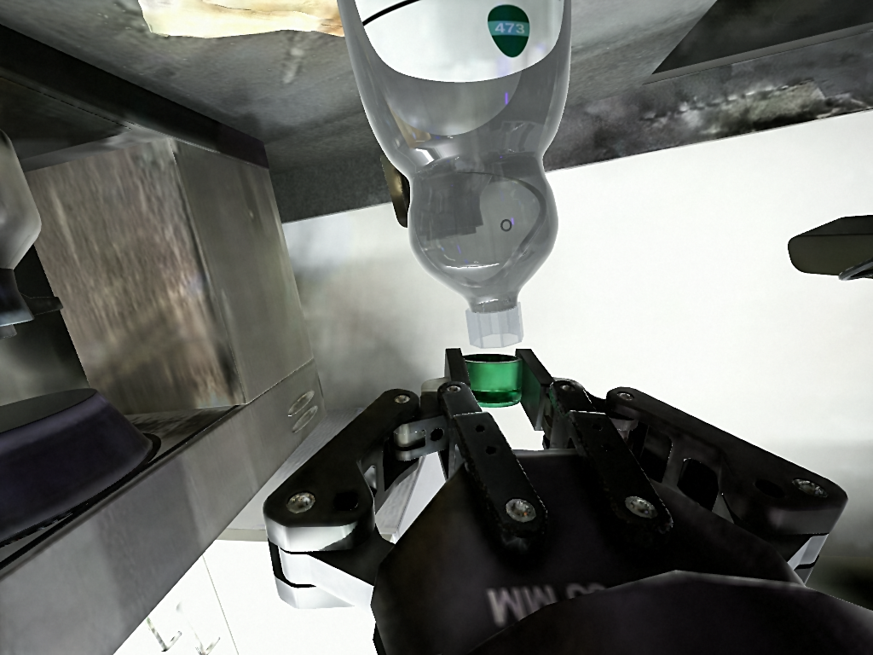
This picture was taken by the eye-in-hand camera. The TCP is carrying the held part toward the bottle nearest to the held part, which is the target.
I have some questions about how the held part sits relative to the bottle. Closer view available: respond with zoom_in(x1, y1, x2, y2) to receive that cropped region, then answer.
zoom_in(450, 320, 590, 460)
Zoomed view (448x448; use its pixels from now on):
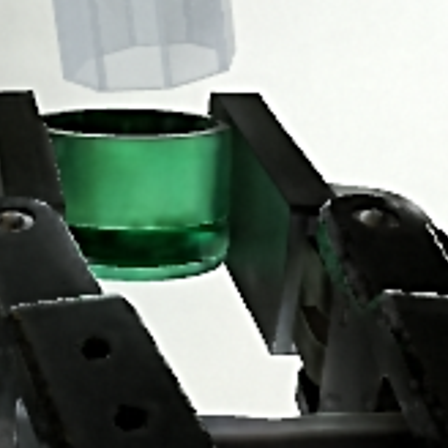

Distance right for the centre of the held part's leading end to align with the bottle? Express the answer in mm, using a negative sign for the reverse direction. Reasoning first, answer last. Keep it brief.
Leading end at x=126, y=121, bottle at x=149, y=65
Gap along the axis ≈ 8.1 mm
Pushed straight on, it lands at x=119, y=68
Its miss has a component of 30.3 px left
Scale that way ≈ 6.98 px/mm
Offset = 30.3 / 6.98 = 4.3 mm
Final answer: 4.3

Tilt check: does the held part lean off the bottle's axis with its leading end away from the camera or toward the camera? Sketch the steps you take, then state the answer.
Leading end at x=126, y=121
10 mm back along its center line: x=126, y=188
If it were straight, that would be at x=134, y=184
The difference has a component of 4.7 px toward the camera
At about 2.54 px/mm, that's 4.7 / 2.54 = 1.9 mm
Its rear end leans asin(1.9 / 10) = 11° that way, so its leading end points away from the camera
Final answer: away
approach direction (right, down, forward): [-0.15, -0.96, -0.22]
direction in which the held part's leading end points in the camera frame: [-0.01, -1.00, -0.05]
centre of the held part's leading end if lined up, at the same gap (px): x=156, y=118
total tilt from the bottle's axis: 13°
